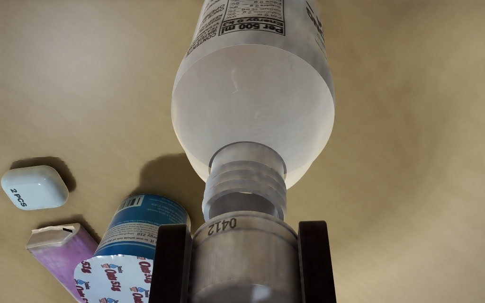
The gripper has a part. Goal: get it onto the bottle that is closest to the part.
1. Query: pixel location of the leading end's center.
(245, 251)
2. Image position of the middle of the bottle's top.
(243, 217)
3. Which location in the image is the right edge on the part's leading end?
(301, 254)
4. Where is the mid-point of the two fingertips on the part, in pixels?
(244, 239)
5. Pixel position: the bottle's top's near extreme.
(245, 187)
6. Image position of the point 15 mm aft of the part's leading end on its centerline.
(245, 294)
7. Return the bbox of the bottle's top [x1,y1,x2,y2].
[203, 187, 283, 243]
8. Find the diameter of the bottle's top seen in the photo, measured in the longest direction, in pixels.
80 px
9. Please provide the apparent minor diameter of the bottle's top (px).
55 px
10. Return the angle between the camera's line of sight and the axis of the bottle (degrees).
48°
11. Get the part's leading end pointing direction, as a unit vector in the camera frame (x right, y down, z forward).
[0.02, -0.57, 0.82]
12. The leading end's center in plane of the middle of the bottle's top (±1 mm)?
no
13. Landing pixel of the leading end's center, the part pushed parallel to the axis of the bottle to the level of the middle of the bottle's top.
(248, 217)
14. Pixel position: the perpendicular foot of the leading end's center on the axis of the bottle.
(240, 251)
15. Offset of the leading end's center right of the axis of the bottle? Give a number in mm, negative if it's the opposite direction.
1.5
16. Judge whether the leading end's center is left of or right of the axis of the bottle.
right
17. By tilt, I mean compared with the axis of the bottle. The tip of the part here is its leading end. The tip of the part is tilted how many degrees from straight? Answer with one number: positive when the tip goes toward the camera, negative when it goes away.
-5°
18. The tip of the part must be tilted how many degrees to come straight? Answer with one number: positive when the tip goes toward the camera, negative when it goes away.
+5°
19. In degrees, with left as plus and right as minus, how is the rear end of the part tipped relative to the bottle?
-2°
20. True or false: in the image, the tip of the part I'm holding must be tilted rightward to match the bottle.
True
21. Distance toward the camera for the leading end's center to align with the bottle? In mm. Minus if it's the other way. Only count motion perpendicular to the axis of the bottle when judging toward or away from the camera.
0.0
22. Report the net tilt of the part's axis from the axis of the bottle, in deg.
5°
